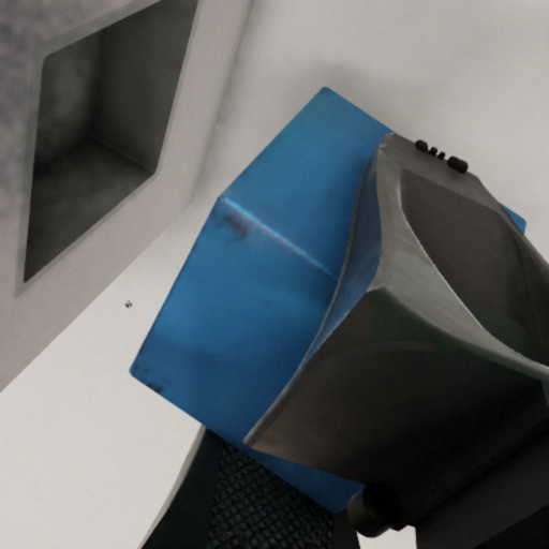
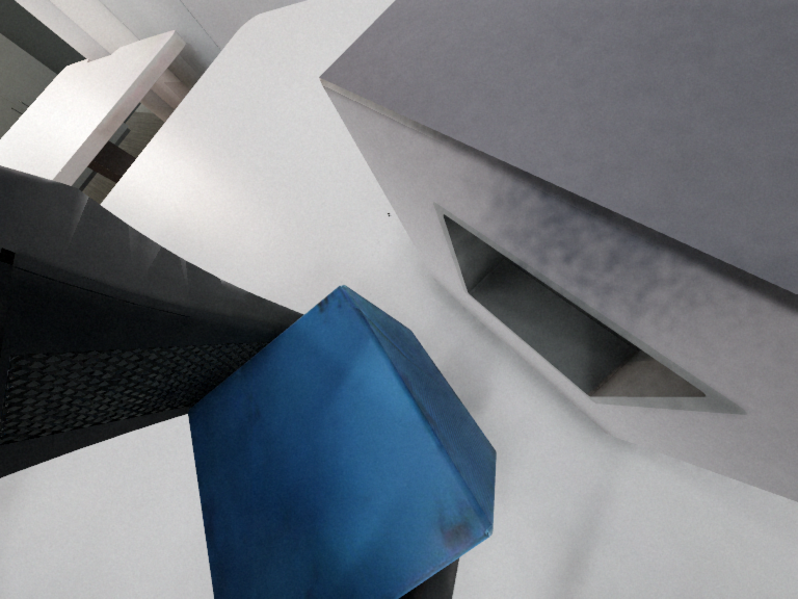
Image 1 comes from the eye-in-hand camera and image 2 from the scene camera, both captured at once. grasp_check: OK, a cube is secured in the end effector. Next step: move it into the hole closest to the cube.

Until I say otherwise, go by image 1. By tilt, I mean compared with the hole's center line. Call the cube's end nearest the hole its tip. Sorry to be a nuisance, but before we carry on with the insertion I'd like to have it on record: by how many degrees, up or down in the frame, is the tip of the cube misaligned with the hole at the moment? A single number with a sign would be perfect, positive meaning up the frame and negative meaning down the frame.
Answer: +5°
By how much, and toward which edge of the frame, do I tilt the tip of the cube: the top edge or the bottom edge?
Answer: 5° toward the bottom edge
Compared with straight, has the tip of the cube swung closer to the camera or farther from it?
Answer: closer
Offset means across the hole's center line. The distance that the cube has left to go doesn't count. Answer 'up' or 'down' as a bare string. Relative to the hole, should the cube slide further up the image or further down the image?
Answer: up
